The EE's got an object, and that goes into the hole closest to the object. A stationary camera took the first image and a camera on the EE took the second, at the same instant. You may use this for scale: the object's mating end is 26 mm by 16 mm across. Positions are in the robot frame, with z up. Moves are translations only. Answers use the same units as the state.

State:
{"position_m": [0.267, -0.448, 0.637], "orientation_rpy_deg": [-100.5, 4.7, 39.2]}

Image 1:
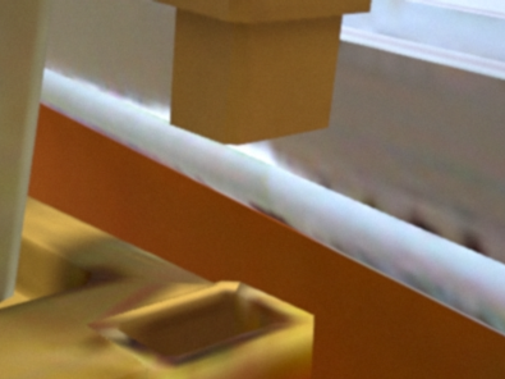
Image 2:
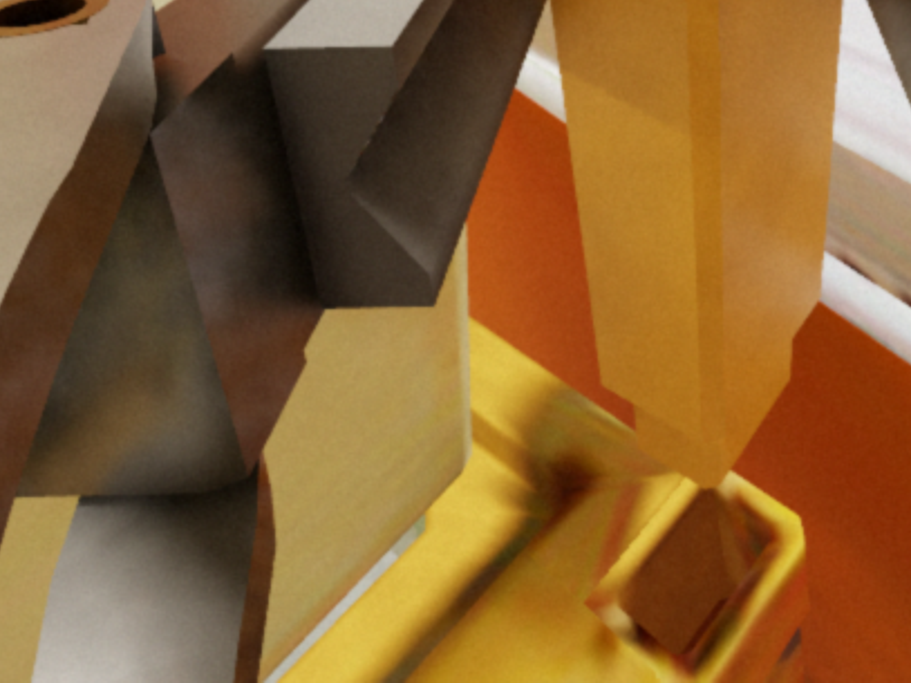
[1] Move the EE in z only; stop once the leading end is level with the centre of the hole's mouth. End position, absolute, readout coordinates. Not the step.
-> [0.267, -0.448, 0.603]
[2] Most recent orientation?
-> [-100.5, 4.7, 39.2]
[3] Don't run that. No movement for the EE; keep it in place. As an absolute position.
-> [0.267, -0.448, 0.637]
